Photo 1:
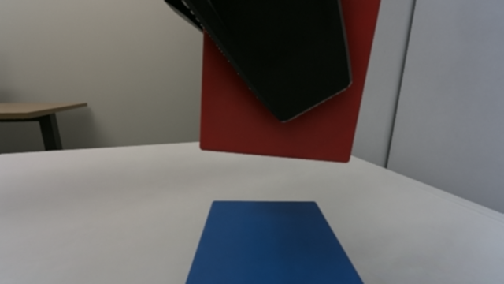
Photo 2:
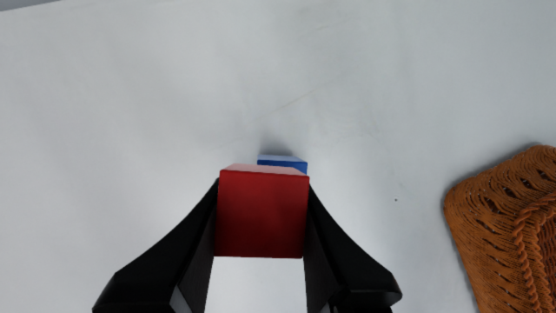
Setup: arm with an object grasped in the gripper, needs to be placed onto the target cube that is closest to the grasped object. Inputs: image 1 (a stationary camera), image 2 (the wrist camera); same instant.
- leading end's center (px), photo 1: [269, 141]
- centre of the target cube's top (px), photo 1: [269, 233]
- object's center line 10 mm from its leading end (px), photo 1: [271, 116]
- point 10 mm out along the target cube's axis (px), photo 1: [270, 208]
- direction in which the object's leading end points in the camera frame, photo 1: [-0.09, 0.97, 0.22]
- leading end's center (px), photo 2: [261, 194]
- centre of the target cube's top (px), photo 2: [281, 185]
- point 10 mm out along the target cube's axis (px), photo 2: [282, 188]
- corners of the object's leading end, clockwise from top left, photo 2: [233, 162], [294, 167], [289, 224], [228, 221]
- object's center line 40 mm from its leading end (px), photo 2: [262, 211]
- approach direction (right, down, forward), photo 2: [-0.11, -0.11, 0.99]
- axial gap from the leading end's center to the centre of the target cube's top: 29.2 mm
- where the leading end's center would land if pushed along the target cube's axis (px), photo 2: [261, 184]
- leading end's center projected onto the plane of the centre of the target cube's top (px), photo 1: [267, 205]
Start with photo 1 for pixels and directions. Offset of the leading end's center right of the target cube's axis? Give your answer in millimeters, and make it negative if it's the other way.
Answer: -1.2
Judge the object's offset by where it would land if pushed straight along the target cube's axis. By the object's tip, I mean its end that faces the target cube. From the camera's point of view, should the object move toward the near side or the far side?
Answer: Toward the near side.
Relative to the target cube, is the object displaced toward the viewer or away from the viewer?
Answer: Away from the viewer
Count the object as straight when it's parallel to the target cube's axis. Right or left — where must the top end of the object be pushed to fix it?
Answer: It must be pushed to the left.
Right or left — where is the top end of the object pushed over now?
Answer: It is pushed over to the right.
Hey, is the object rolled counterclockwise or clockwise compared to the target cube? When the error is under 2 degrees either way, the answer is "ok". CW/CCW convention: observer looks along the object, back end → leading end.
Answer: ok
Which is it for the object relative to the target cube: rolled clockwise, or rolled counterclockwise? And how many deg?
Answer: clockwise, 1 degree
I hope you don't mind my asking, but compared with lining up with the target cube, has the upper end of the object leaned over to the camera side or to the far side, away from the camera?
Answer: Far side
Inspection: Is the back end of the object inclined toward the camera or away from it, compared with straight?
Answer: The back end is inclined 2° away from the camera.
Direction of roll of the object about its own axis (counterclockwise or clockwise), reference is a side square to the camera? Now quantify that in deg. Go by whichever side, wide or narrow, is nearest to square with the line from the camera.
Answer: counterclockwise, 5 degrees
